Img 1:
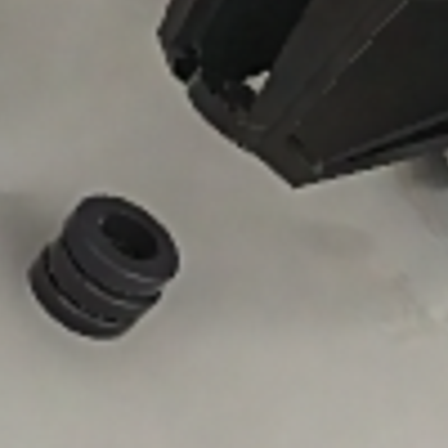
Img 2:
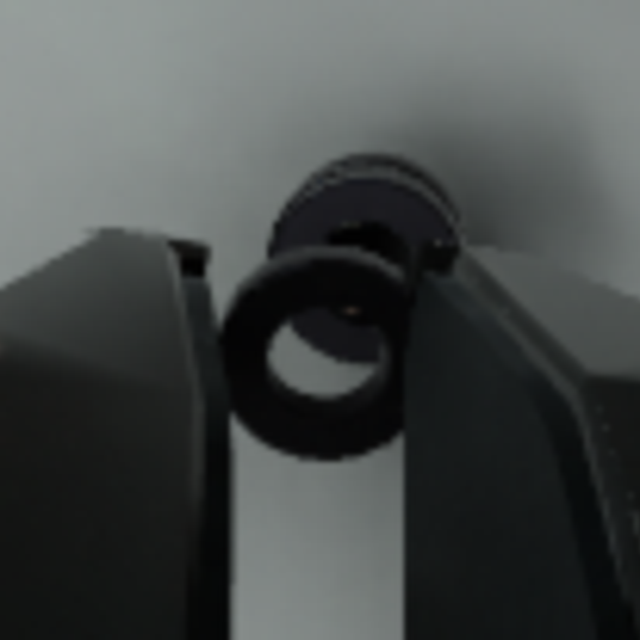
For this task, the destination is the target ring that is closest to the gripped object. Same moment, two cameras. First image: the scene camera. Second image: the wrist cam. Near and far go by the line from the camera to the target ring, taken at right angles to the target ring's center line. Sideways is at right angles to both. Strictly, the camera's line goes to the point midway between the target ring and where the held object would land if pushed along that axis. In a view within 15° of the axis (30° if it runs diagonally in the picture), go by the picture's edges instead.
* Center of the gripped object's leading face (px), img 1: x=234, y=124
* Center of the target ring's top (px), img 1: x=130, y=236
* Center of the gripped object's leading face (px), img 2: x=324, y=344
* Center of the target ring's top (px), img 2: x=366, y=274
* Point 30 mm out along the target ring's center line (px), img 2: x=278, y=462
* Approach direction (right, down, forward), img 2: [0.22, -0.23, 0.95]
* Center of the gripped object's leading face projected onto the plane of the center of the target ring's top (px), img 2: x=360, y=269
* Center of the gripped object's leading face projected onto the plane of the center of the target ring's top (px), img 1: x=129, y=237
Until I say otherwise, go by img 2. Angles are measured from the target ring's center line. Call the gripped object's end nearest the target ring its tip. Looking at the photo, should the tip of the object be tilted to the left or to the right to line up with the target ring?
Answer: To the right.
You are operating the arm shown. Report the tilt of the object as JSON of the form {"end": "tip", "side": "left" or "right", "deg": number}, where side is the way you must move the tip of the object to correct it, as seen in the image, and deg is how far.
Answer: {"end": "tip", "side": "right", "deg": 12}
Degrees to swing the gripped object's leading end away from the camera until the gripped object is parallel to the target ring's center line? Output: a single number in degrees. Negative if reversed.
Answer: 3
